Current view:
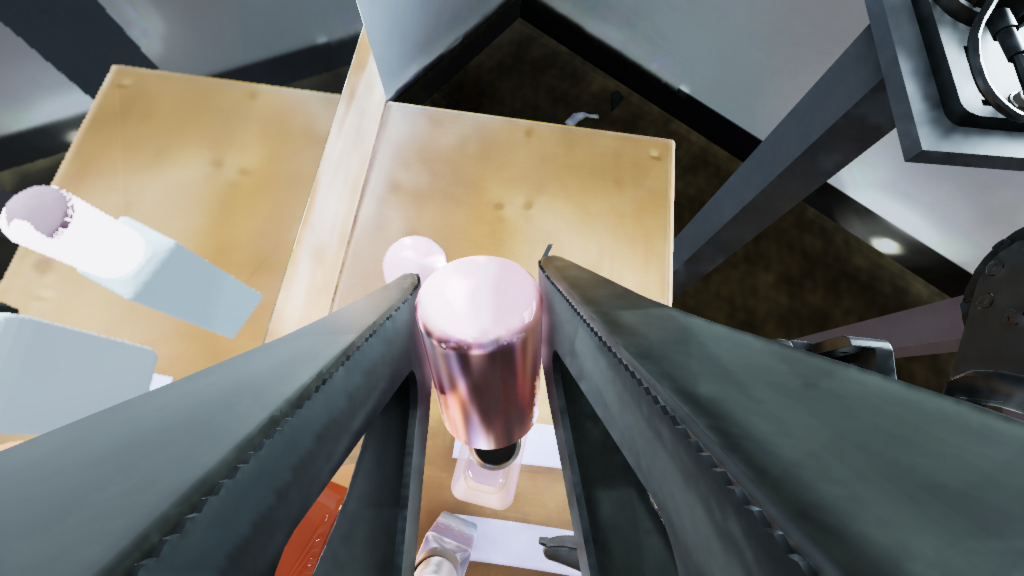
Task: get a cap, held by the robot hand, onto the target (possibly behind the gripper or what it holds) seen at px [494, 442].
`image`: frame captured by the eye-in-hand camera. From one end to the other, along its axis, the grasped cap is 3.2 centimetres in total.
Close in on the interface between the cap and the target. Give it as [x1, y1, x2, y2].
[310, 256, 630, 576]
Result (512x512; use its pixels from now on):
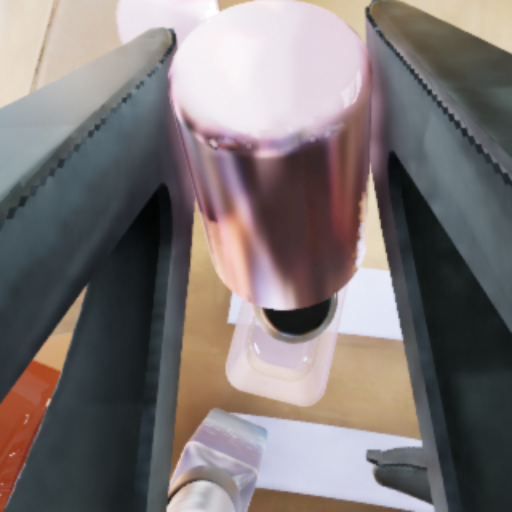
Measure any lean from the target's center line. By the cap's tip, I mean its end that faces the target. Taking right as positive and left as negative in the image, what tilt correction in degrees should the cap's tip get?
-3.7°
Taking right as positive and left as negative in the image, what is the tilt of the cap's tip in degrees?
3.7°
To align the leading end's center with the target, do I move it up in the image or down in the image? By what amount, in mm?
down, 7.2 mm
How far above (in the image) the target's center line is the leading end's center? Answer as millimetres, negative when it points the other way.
7.2
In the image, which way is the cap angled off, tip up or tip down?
Tip down
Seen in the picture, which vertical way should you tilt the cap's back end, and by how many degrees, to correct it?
Down, 26.8°
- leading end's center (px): (288, 236)
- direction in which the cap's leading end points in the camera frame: [0.03, 0.71, 0.70]
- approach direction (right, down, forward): [-0.04, 0.32, 0.95]
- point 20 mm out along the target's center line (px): (296, 299)
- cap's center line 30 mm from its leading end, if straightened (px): (288, 207)
